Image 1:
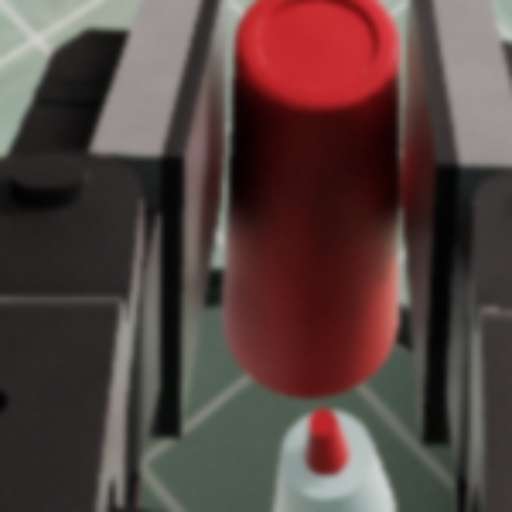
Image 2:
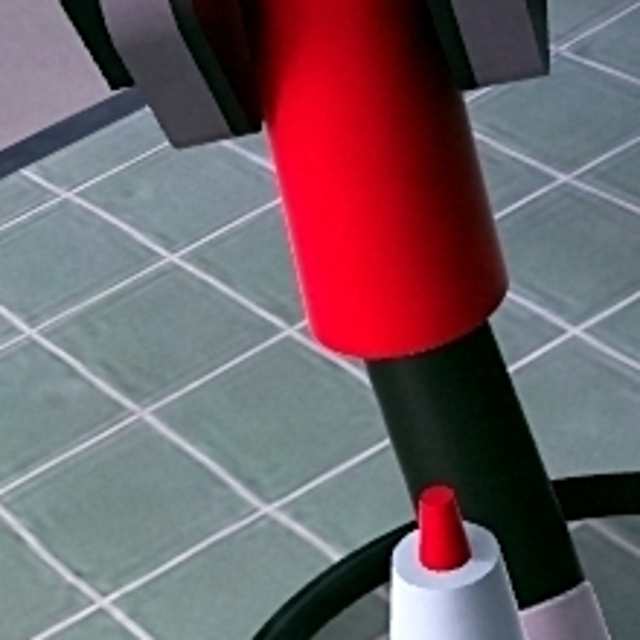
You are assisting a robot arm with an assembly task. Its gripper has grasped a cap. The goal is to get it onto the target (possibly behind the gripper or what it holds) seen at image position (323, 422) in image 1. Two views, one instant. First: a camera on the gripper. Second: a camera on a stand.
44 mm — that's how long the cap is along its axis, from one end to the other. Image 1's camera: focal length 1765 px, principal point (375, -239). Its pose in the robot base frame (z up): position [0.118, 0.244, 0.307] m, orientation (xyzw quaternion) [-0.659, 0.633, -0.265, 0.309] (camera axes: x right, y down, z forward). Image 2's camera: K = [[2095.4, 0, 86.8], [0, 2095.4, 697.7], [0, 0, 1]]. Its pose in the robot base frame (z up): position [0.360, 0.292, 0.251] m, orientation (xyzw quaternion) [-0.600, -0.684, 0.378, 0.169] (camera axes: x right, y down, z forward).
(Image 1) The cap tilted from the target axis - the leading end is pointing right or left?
Left
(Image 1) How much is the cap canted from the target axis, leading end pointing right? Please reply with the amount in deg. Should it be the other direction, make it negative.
-4
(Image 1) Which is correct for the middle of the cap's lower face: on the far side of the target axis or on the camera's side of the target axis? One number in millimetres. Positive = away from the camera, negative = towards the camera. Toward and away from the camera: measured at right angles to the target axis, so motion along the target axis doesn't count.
0.0
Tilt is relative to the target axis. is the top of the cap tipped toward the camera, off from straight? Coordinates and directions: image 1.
yes
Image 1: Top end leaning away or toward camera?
toward
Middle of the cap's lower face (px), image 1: (310, 315)
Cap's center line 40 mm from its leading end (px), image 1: (316, 70)
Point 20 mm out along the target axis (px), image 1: (310, 321)
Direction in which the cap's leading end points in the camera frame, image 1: [-0.04, 0.72, 0.69]
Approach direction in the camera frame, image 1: [0.04, 0.74, 0.67]
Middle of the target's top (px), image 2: (436, 496)
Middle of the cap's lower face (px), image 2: (408, 302)
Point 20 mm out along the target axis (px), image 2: (410, 312)
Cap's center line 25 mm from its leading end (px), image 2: (344, 27)
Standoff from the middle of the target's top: 21.1 mm
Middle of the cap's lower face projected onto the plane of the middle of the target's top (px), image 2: (436, 496)
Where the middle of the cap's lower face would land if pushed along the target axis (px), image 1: (323, 422)
